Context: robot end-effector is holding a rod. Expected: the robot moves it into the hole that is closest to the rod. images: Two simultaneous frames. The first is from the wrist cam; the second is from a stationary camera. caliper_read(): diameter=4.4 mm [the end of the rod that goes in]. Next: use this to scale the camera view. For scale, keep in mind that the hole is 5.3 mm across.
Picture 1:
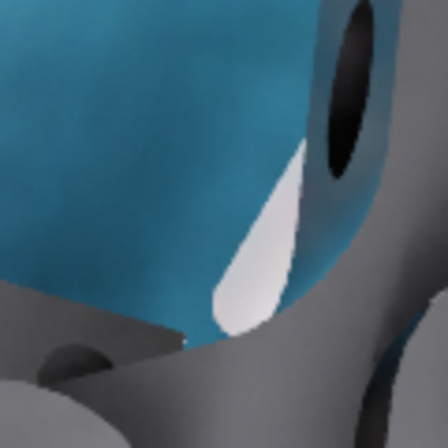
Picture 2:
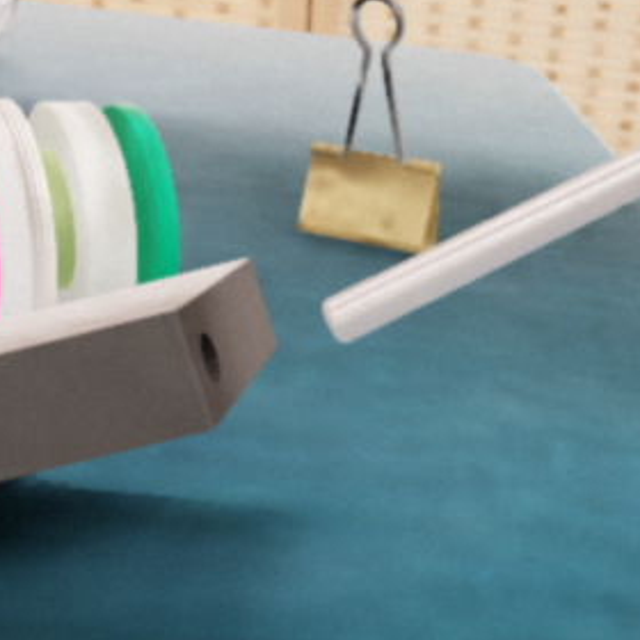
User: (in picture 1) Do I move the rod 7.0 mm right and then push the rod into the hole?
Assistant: No. That move goes the wrong way. Swing the rod's rear end 12° farther from the camera, pivoting on its leading end. Shift the rod 7.0 mm left. Then slide it straight in.
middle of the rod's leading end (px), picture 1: (245, 309)
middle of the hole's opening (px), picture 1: (78, 380)
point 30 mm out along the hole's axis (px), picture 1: (227, 102)
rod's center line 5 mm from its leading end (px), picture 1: (264, 277)
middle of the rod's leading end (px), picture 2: (330, 324)
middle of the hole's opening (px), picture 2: (210, 358)
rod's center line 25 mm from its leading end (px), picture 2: (574, 203)
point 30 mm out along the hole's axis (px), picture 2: (501, 286)
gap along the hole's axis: 13.7 mm
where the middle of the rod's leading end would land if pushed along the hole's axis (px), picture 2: (189, 359)
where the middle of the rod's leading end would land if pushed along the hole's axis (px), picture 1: (176, 429)
